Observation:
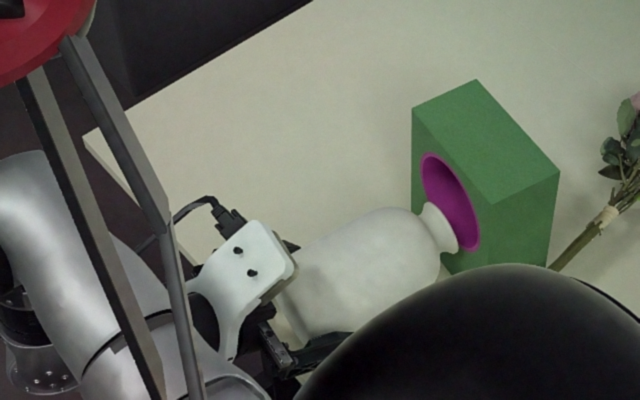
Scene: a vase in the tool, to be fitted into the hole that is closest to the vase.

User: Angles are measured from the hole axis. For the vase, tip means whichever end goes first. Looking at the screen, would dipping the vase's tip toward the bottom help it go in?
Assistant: Yes
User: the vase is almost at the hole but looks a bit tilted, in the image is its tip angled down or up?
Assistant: its tip is angled up.
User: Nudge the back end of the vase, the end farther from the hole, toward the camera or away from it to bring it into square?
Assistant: Toward the camera
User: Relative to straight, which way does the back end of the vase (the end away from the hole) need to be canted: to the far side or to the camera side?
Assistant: Camera side
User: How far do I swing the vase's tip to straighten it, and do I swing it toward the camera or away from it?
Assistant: 4°, away from the camera
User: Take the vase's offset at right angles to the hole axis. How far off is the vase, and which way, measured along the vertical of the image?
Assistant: 14.6 mm toward the bottom
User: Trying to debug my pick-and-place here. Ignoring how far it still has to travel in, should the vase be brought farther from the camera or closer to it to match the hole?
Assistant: Closer
